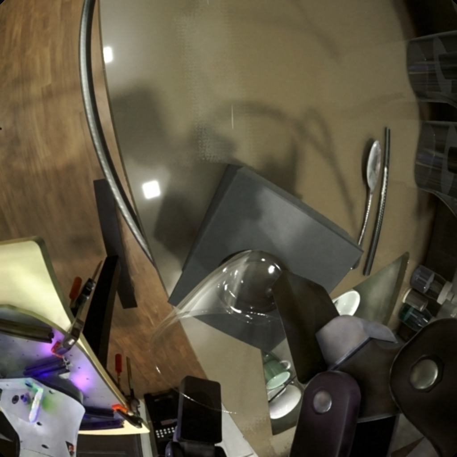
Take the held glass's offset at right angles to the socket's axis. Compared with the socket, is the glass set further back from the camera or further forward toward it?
Further forward

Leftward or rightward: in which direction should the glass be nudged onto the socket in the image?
Leftward

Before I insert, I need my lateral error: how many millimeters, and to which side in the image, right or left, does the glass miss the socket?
2.5 mm, right

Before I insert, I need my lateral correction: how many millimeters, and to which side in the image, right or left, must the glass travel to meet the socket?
2.5 mm, left
